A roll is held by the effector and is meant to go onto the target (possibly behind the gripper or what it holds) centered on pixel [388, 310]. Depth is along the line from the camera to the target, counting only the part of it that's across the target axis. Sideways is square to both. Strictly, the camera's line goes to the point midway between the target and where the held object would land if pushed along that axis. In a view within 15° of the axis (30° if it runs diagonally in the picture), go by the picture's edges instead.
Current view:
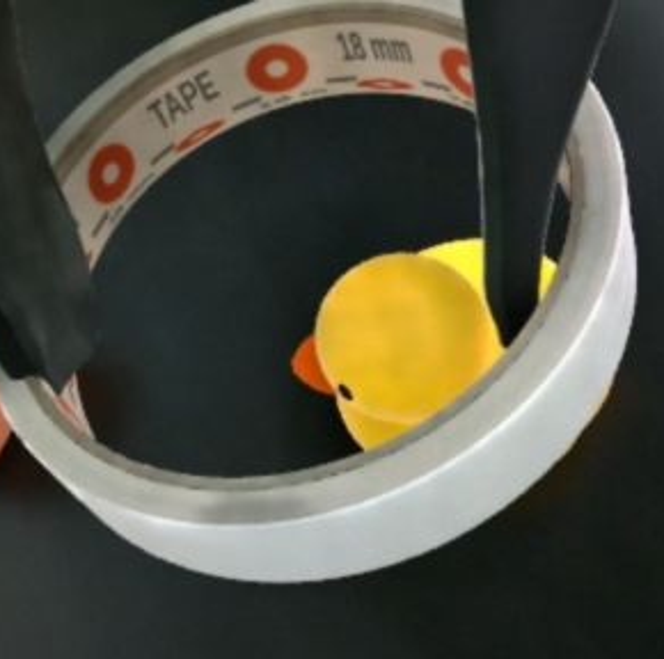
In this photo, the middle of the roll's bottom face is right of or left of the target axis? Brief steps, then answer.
Lower end at (309, 292), target at (388, 310)
Gap along the axis ≈ 14.6 mm
Pushed straight on, it lands at (331, 325)
Its miss has a component of 56.1 px left
Scale that way ≈ 6.44 px/mm
Offset = 56.1 / 6.44 = 8.7 mm
Final answer: left
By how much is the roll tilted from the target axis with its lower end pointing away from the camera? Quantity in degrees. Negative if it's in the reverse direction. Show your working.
If it were straight, the roll would be seen about 26° from end-on
It's seen about 39° from end-on
Its top leans 39 - 26 = 13° farther from the camera, so its lower end points closer to the camera
Final answer: -13
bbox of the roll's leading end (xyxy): [39, 65, 635, 582]
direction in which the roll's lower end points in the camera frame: [0.36, 0.53, 0.77]
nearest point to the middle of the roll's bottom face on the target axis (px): (370, 275)
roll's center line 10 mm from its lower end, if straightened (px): (292, 266)
